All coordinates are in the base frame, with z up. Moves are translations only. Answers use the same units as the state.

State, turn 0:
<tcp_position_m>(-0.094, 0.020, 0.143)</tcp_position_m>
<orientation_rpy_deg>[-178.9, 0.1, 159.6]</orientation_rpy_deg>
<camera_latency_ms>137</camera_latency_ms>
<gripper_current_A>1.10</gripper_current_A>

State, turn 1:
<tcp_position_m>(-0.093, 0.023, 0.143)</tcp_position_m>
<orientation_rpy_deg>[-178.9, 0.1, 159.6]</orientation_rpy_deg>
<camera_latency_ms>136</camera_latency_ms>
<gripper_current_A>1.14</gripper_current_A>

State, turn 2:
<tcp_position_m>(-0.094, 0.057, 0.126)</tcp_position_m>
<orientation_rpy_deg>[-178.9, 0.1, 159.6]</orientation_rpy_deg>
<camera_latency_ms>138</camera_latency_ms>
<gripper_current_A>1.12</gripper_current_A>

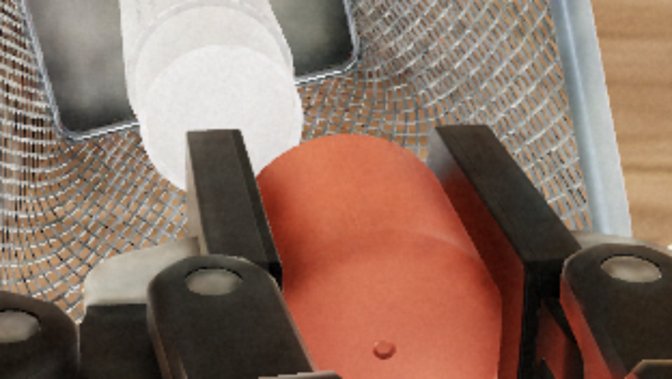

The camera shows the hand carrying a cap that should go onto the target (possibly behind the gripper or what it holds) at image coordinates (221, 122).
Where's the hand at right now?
(-0.094, 0.057, 0.126)
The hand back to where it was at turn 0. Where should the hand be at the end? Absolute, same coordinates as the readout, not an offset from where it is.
(-0.094, 0.020, 0.143)
